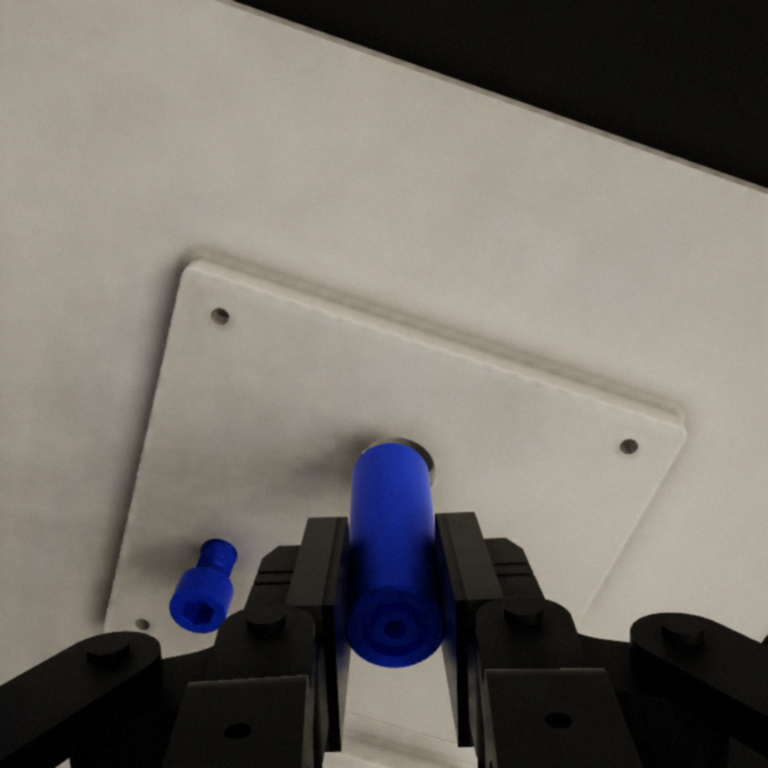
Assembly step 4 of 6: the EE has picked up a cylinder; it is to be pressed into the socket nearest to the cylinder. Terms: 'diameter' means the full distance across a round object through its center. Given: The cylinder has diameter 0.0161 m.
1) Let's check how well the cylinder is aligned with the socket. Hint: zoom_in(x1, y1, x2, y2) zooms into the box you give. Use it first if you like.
zoom_in(150, 320, 580, 750)
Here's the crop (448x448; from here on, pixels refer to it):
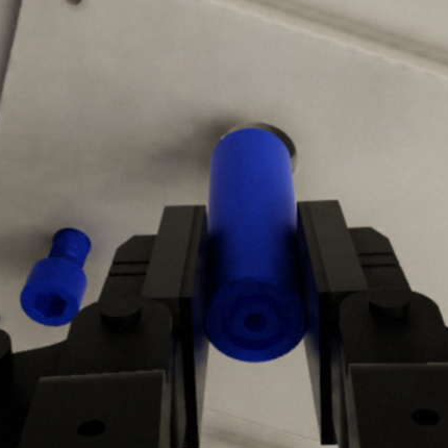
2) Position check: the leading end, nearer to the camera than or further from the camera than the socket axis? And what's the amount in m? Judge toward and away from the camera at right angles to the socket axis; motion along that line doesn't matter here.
Nearer, 0.0053 m
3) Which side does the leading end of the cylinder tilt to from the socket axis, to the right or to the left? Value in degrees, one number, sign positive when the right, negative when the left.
-4.4
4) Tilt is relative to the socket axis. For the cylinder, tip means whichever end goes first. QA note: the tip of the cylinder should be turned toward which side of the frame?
Right
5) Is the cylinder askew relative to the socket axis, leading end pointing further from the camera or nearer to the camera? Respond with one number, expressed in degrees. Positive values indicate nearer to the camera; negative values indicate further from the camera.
-5.4
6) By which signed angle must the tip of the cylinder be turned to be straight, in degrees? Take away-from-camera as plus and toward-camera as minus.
-5.4°
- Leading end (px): (250, 162)
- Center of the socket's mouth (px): (256, 157)
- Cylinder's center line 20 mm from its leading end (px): (252, 217)
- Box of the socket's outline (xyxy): [216, 123, 296, 190]
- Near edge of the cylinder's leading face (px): (254, 127)
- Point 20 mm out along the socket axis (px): (249, 215)
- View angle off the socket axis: 34.0°
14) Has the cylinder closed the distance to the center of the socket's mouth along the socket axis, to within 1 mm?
No
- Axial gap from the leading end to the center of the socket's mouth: 0.0101 m
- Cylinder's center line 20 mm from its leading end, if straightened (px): (242, 225)
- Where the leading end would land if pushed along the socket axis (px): (254, 135)
